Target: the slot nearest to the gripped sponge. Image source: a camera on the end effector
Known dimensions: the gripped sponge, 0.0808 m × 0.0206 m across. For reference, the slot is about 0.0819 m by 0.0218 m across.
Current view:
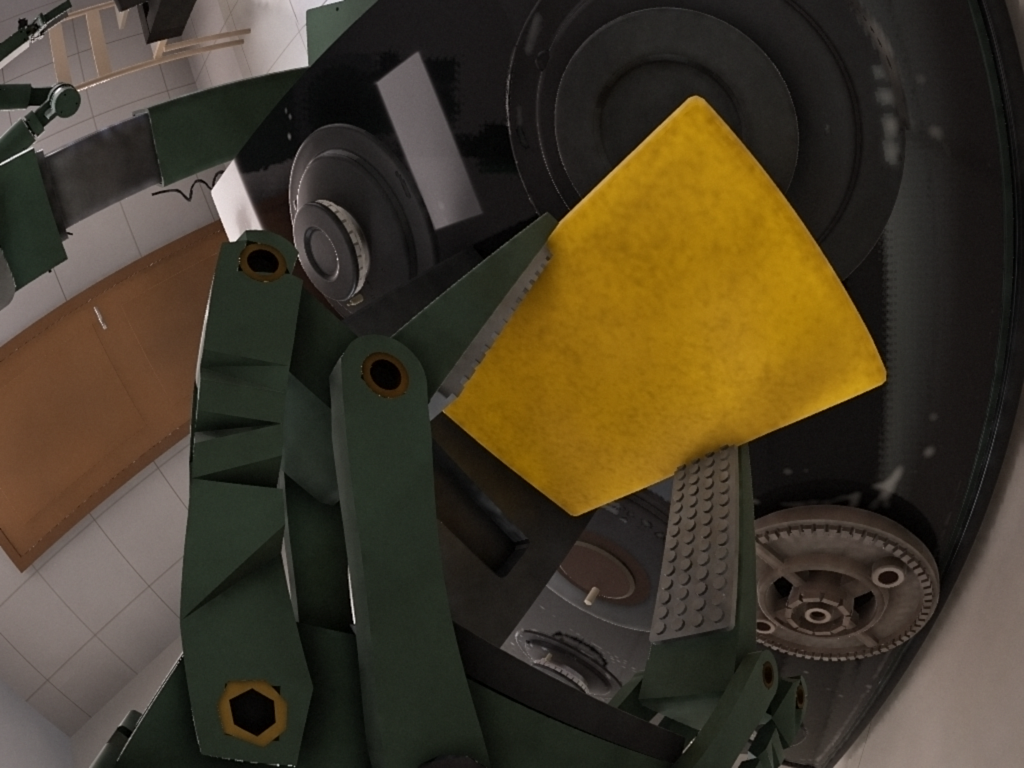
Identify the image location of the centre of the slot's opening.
x=445, y=488
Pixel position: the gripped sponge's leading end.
x=502, y=436
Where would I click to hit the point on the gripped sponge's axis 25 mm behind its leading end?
x=548, y=408
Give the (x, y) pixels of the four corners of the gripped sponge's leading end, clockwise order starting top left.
x=430, y=345, x=585, y=480, x=572, y=520, x=402, y=380
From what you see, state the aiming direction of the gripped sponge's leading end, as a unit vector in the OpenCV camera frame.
[-0.59, 0.44, 0.68]
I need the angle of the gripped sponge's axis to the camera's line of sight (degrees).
43.0
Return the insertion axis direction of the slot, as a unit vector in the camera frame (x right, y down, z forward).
[-0.49, 0.40, 0.77]
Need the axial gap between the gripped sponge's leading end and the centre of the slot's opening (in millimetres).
25.1
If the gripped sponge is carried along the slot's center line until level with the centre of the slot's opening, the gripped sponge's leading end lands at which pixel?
x=473, y=455
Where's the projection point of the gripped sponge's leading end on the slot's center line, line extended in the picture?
x=473, y=472
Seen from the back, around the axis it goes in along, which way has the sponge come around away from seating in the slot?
Counterclockwise
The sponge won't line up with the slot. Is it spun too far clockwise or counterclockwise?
It's spun 11.9° too far counterclockwise.
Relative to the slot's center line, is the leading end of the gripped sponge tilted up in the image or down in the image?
down
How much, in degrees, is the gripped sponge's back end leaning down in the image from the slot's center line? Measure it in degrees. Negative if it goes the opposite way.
-4.2
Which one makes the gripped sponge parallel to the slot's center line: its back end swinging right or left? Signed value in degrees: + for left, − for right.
+7.1
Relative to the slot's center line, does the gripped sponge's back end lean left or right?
right
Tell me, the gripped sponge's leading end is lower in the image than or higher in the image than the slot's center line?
higher
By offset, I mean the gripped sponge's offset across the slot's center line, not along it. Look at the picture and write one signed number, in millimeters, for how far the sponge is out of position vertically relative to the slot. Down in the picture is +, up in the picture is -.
-15.4 mm
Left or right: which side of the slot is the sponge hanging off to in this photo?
right
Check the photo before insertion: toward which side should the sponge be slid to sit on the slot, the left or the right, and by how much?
The left, 11.1 mm
